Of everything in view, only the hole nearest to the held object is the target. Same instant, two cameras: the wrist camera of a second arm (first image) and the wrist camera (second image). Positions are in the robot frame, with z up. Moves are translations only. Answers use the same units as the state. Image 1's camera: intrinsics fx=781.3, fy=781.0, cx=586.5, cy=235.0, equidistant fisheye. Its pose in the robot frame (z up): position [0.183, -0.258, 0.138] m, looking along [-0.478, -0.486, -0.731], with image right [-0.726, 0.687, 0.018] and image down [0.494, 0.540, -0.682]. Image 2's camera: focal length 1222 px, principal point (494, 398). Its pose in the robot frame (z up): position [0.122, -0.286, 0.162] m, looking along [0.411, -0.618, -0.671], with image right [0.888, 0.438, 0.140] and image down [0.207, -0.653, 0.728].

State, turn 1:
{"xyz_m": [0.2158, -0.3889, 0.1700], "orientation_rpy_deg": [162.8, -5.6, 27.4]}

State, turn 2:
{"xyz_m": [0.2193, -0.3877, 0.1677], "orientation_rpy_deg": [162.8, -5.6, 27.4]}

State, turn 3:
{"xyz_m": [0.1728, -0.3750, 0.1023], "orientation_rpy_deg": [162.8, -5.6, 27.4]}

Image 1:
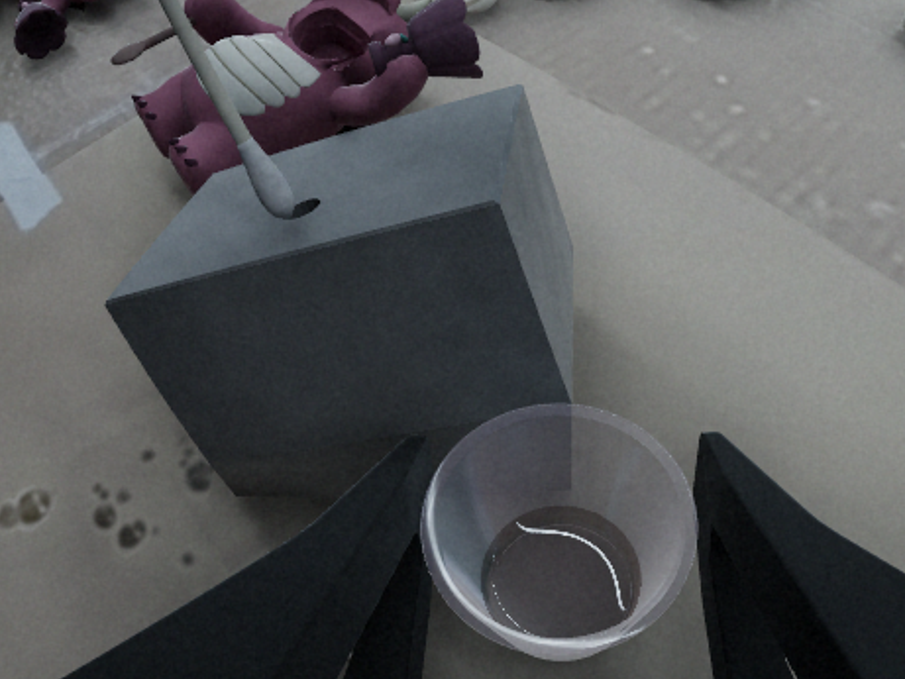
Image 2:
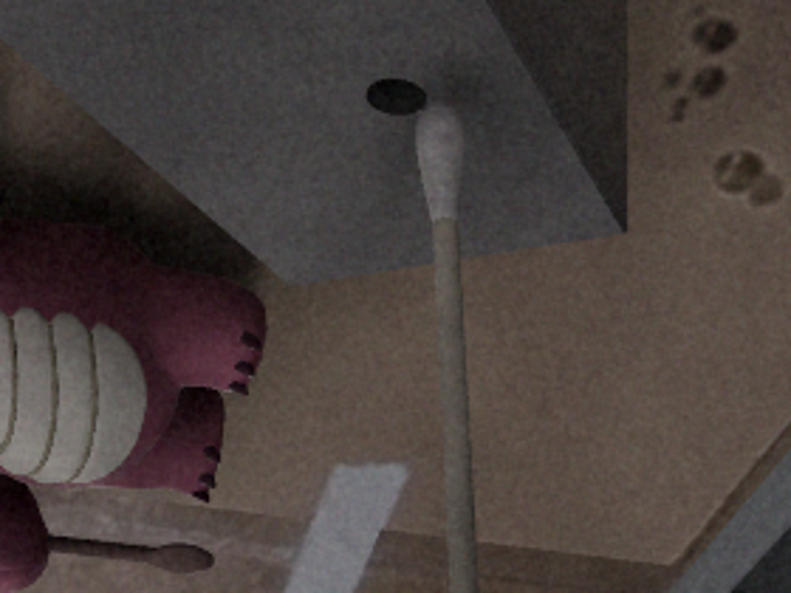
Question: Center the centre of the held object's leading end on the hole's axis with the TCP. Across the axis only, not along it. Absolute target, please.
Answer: [0.1695, -0.3781, 0.1010]
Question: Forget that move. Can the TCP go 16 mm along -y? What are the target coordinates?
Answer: [0.1728, -0.3910, 0.1023]
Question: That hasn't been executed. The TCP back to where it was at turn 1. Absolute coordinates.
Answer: [0.2158, -0.3889, 0.1700]
